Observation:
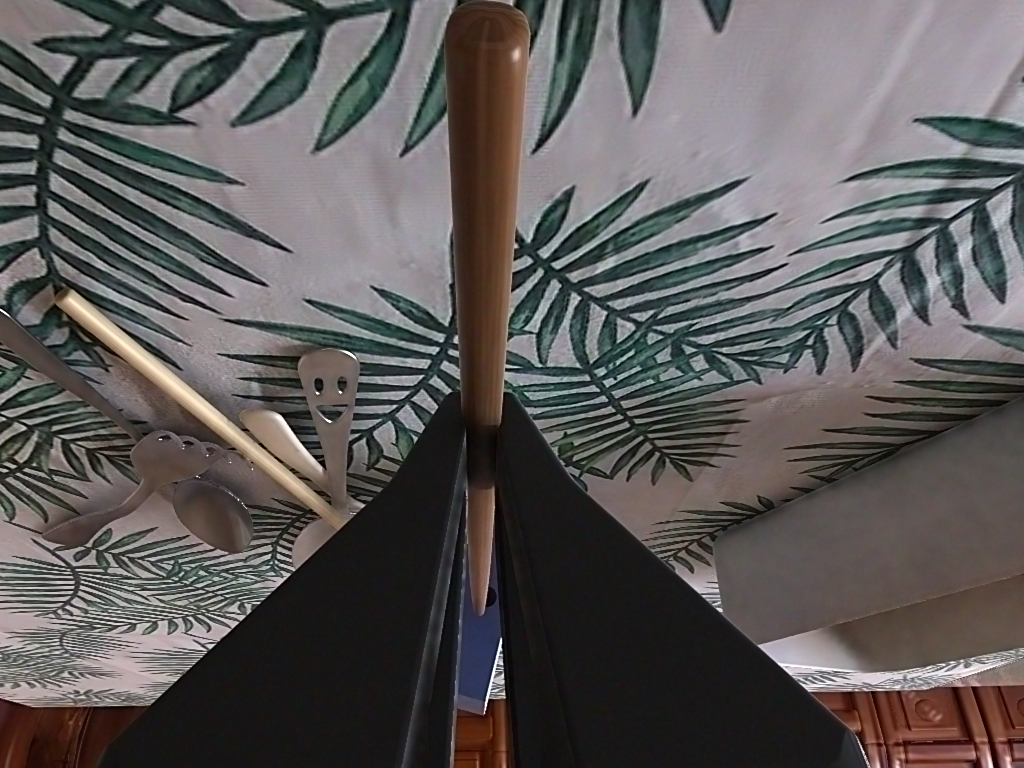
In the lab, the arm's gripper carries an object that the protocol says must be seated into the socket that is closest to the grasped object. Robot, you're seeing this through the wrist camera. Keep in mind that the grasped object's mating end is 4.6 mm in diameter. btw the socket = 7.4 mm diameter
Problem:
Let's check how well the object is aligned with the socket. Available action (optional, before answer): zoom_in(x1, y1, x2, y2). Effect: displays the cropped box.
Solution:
zoom_in(430, 550, 550, 670)
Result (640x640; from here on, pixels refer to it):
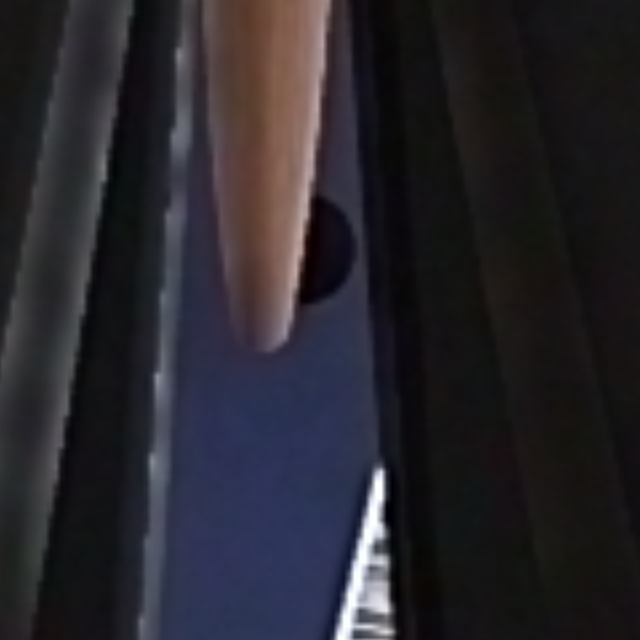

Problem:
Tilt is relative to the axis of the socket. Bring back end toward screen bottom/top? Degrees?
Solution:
Toward screen top, 5°

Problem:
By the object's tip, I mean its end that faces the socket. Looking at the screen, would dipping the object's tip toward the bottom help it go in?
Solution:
Yes

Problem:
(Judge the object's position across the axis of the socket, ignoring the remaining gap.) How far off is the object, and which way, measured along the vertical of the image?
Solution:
6 mm toward the bottom
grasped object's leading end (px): [261, 325]
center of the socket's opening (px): [299, 248]
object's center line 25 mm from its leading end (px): [262, 250]
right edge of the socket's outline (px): [356, 249]
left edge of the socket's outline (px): [242, 247]
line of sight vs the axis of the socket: 15°
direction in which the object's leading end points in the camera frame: [-0.04, 0.46, 0.89]
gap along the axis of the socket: 5 mm
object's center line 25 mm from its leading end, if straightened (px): [264, 215]
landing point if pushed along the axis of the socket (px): [260, 345]
